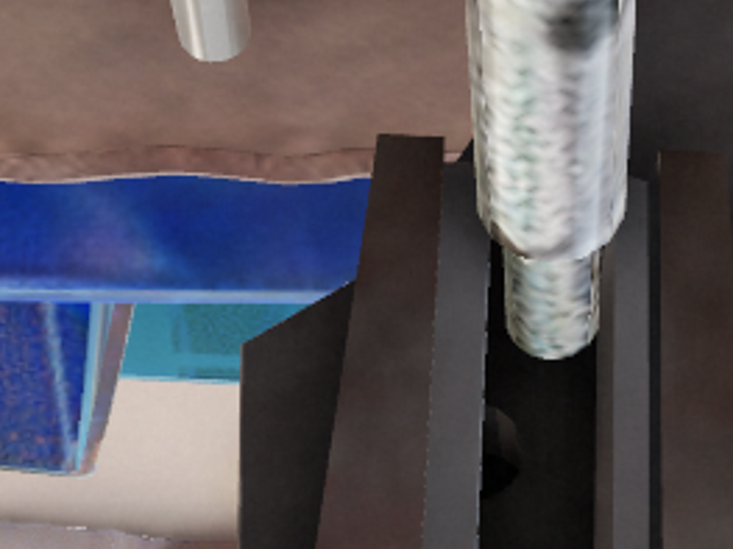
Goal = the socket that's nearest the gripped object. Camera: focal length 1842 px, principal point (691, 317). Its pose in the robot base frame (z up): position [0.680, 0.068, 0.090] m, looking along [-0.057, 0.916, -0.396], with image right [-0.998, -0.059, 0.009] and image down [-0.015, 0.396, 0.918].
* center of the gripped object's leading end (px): (552, 323)
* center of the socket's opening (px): (471, 451)
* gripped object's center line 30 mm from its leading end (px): (551, 25)
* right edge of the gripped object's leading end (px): (598, 320)
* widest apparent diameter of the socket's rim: 104 px
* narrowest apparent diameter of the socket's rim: 97 px
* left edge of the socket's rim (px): (418, 457)
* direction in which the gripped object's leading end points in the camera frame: [-0.06, 0.53, 0.84]
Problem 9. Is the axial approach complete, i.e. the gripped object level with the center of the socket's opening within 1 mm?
no
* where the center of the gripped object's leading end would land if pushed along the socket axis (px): (553, 349)
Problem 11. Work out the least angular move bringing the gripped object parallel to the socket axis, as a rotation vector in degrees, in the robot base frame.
[-9, 0, 1]
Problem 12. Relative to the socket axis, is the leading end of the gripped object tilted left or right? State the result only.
left
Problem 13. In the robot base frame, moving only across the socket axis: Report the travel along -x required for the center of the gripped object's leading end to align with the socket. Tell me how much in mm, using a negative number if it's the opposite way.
-5.4
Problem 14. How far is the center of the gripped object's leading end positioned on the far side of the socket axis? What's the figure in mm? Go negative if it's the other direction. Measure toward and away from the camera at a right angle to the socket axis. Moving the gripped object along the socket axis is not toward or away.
6.8
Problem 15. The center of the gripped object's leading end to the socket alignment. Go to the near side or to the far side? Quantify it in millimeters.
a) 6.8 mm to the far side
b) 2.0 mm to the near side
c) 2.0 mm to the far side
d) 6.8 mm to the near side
d
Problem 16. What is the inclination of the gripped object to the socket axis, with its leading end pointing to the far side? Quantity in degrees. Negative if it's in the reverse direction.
-9
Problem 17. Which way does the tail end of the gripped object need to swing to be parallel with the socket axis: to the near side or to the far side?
near side
